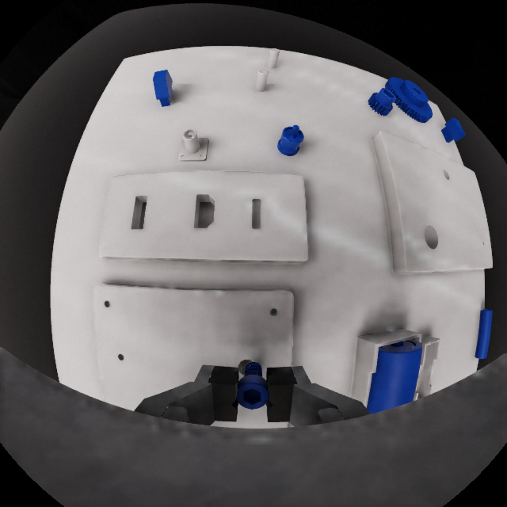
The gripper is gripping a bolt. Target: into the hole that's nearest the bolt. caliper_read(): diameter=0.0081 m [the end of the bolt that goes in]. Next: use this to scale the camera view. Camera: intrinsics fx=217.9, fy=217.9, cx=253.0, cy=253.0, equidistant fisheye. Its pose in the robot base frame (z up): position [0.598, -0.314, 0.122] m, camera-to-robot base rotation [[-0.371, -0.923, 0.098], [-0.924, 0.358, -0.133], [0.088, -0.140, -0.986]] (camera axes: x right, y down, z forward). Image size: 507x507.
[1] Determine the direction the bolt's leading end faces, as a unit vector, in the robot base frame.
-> [-0.02, -0.10, -0.99]
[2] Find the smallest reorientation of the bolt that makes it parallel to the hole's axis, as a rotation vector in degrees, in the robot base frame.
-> [6, -1, 0]
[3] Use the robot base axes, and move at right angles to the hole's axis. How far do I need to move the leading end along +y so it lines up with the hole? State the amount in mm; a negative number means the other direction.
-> +3.0
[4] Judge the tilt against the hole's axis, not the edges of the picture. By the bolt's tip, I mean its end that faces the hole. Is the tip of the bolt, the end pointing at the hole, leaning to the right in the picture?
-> Yes
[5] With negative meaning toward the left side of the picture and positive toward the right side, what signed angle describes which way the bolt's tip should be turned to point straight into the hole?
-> -6°
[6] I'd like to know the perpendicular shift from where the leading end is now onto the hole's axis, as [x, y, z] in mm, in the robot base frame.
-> [0.5, 3.0, 0.0]
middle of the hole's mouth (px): [247, 367]
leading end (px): [253, 368]
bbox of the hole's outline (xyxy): [238, 359, 255, 375]
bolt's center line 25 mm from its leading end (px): [252, 392]
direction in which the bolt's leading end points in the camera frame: [0.02, 0.13, 0.99]
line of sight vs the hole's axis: 22°
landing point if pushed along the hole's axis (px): [253, 366]
